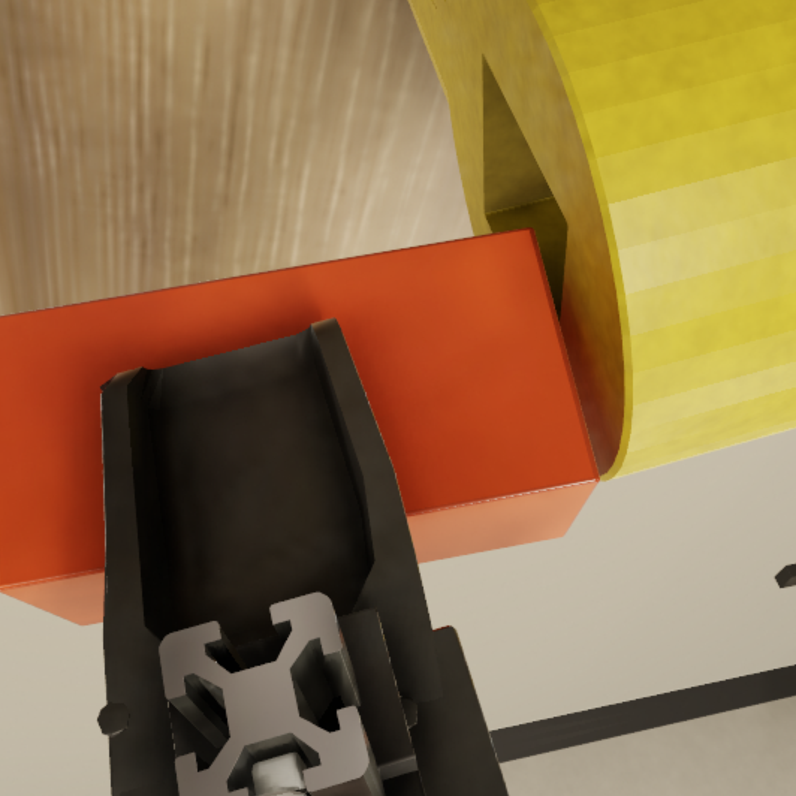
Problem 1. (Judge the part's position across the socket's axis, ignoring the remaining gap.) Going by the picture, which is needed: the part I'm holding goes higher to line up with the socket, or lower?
higher
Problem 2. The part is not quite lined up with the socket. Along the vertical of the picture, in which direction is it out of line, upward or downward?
Downward
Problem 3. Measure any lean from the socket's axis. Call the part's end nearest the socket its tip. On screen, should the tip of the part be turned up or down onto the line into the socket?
up
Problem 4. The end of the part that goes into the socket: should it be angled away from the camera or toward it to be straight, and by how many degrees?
Away from the camera, 2°
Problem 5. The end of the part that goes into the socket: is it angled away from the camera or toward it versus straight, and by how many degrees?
Toward the camera, 2°
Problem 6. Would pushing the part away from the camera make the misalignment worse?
No
